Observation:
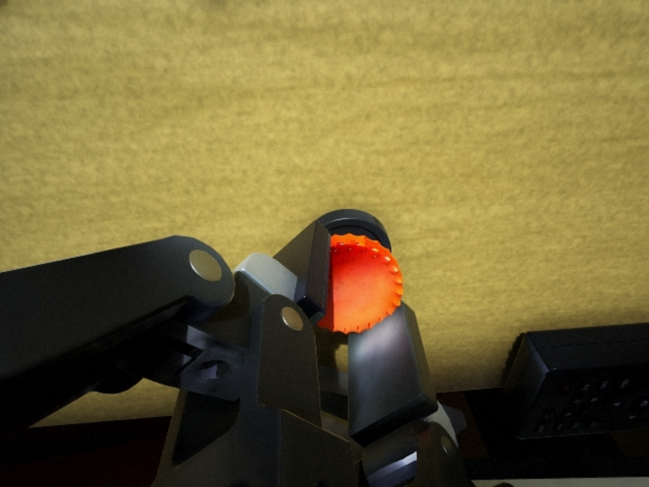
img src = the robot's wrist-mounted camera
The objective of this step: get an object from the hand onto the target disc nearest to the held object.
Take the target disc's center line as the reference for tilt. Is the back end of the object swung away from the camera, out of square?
No
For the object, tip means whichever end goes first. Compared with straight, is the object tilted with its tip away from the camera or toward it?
It's tilted with its tip away from the camera.
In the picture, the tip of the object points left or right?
right
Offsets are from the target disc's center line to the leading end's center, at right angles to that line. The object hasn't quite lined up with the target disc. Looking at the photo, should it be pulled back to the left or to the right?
It should be pulled back to the right.
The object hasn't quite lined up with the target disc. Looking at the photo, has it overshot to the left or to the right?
It has overshot to the left.
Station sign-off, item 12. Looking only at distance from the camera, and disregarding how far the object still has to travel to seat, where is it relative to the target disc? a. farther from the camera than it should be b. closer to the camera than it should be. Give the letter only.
b
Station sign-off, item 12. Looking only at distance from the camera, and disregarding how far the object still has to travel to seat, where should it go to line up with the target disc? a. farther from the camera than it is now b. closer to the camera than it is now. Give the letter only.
a
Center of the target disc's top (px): [346, 256]
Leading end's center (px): [347, 279]
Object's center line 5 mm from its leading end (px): [347, 289]
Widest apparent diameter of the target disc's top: 91 px
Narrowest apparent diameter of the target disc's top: 72 px
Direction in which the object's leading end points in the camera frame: [0.06, -0.47, 0.88]
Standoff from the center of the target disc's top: 19.8 mm
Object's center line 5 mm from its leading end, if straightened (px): [349, 290]
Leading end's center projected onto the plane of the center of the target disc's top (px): [341, 242]
